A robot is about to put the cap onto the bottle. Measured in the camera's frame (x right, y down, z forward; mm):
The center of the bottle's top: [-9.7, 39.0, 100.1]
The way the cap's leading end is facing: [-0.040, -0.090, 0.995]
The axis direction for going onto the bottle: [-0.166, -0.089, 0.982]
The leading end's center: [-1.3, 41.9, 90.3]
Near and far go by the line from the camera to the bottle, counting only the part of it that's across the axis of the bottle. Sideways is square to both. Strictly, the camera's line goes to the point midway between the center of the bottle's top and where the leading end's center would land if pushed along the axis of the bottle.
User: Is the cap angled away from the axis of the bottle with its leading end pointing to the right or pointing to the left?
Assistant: Right

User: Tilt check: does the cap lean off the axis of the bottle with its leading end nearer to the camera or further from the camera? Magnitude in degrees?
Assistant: Further, 1°

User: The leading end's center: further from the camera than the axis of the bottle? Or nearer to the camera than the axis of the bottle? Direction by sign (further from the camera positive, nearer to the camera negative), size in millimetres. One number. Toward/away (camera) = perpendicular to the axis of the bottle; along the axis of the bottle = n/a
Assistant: +3.2

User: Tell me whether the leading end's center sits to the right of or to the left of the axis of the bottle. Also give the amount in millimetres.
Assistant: Right, 6.1 mm
